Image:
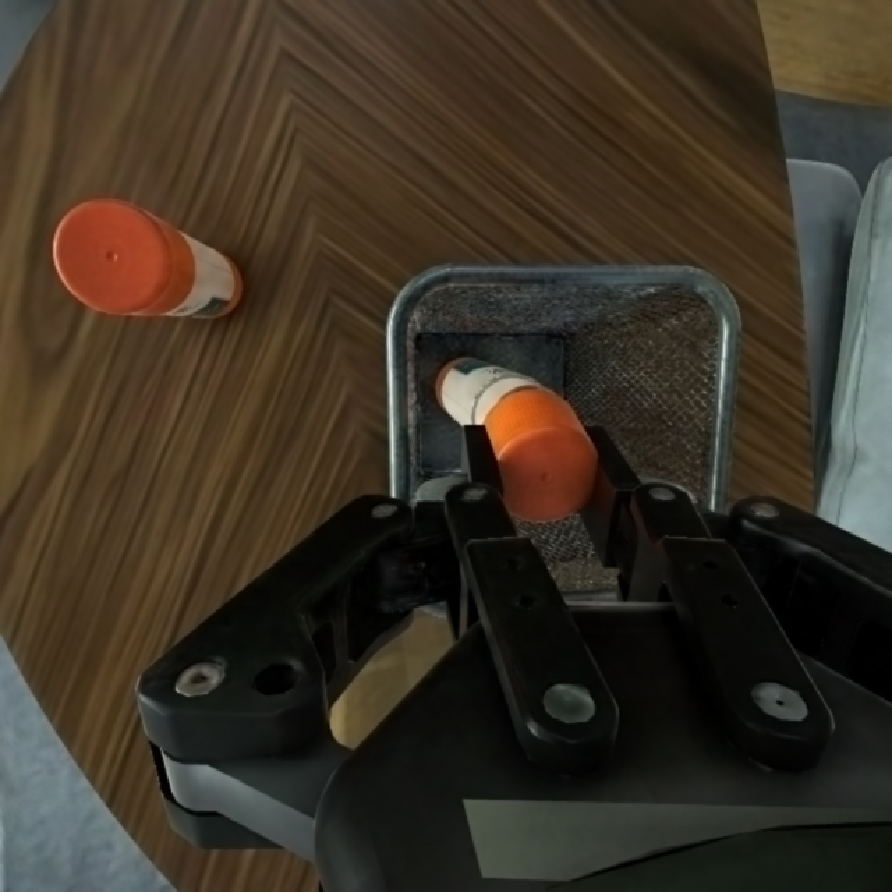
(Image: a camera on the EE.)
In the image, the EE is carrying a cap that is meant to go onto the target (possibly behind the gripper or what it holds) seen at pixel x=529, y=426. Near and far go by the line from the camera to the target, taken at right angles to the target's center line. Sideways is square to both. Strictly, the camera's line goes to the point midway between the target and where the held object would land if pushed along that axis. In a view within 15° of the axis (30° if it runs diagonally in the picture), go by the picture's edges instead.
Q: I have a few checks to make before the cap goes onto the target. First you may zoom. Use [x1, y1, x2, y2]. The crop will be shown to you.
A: [430, 290, 610, 470]
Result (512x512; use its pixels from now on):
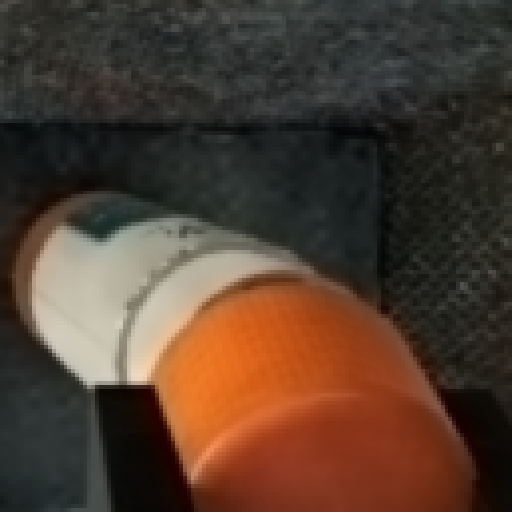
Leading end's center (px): (280, 413)
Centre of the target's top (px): (280, 387)
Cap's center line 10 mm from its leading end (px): (299, 459)
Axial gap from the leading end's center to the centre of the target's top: 5.4 mm
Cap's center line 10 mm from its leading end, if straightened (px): (312, 433)
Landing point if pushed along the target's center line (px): (265, 404)
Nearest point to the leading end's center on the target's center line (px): (296, 396)

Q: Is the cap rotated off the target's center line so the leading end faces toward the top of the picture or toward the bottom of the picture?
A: Up

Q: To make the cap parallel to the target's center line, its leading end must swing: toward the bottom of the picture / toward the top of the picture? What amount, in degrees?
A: 15.7° down
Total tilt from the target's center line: 15.9°
